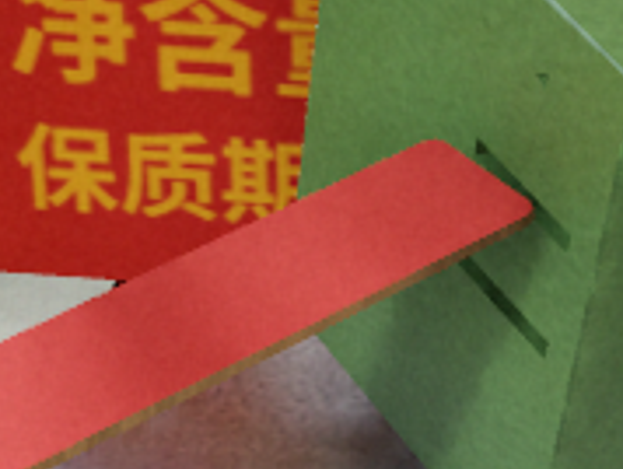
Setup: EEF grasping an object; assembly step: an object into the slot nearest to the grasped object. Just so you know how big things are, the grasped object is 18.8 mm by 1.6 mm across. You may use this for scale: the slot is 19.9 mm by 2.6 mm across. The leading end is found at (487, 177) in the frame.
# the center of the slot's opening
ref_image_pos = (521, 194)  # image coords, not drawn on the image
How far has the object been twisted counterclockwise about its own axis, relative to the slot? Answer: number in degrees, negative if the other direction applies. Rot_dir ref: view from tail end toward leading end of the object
6.1
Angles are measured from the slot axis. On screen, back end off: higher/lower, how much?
Lower, 9.6°
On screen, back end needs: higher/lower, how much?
Higher, 9.6°
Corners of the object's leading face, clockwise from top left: (436, 135), (539, 207), (539, 219), (437, 147)
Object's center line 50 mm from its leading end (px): (119, 357)
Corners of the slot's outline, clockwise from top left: (477, 137), (571, 235), (567, 253), (474, 155)
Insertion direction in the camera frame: [0.81, -0.29, 0.50]
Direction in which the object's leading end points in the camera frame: [0.76, -0.44, 0.48]
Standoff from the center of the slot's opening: 4.1 mm
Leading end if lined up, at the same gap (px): (492, 202)
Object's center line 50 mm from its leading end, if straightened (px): (89, 282)
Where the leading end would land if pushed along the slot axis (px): (516, 169)
